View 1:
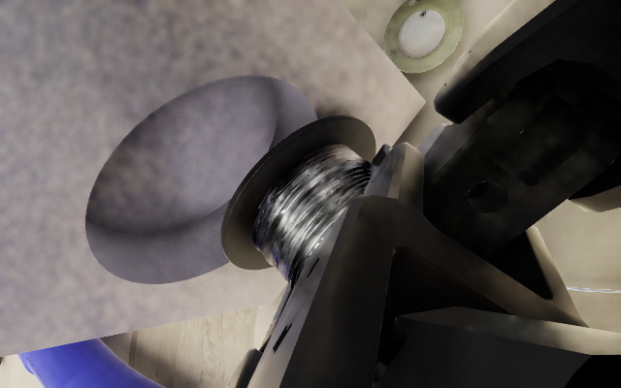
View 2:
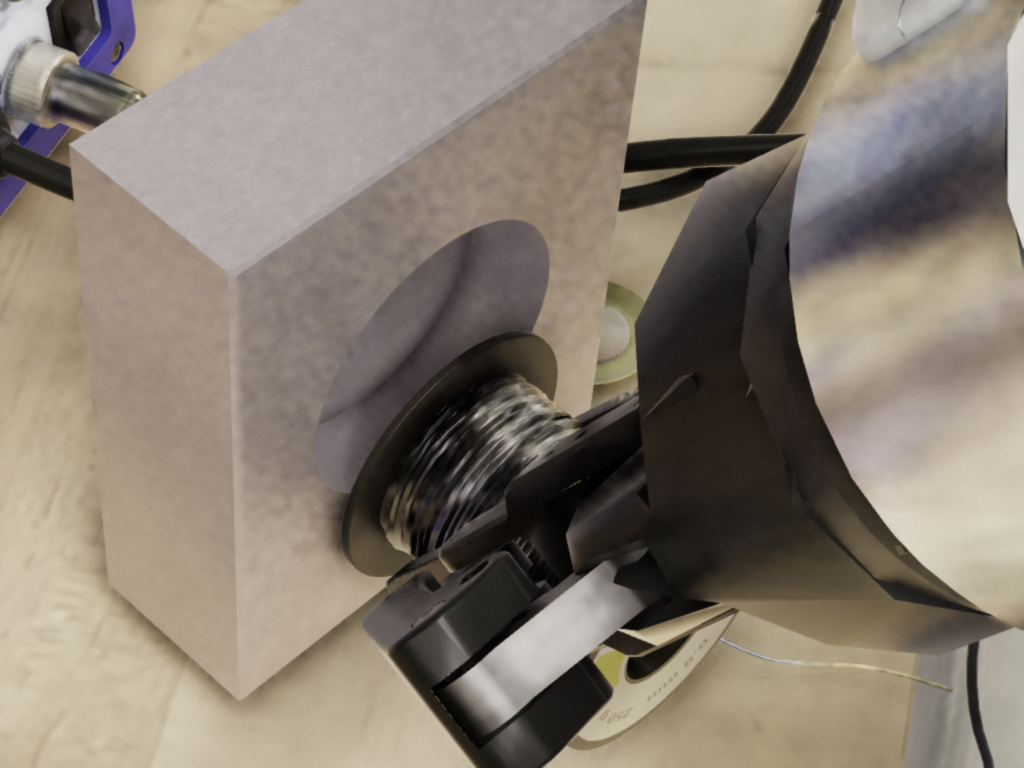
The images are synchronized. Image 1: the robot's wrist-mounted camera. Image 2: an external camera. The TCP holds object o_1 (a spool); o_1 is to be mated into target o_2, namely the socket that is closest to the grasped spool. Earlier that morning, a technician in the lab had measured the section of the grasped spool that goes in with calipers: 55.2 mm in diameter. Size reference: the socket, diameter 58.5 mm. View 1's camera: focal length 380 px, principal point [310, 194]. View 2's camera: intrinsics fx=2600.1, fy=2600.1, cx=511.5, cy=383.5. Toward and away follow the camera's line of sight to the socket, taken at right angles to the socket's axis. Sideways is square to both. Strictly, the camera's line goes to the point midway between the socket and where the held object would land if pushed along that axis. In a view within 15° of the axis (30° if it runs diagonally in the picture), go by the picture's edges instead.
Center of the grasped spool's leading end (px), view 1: [303, 197]
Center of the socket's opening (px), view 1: [223, 192]
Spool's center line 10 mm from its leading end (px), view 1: [325, 219]
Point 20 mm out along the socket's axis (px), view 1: [273, 251]
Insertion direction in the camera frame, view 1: [-0.63, -0.61, 0.48]
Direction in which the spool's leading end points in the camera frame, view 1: [-0.62, -0.61, 0.48]
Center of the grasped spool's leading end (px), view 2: [448, 452]
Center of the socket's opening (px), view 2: [435, 359]
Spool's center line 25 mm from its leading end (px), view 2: [545, 531]
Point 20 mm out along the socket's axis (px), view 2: [517, 423]
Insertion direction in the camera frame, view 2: [-0.72, -0.56, 0.41]
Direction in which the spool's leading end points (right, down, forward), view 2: [-0.71, -0.56, 0.41]
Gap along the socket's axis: 1.3 mm
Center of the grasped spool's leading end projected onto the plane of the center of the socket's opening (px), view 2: [443, 448]
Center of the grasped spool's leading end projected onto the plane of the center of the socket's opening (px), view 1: [300, 194]
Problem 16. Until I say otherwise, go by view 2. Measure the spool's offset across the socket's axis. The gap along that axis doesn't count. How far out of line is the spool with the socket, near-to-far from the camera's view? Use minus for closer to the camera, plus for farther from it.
+26.5 mm
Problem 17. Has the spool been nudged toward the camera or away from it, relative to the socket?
Away from it
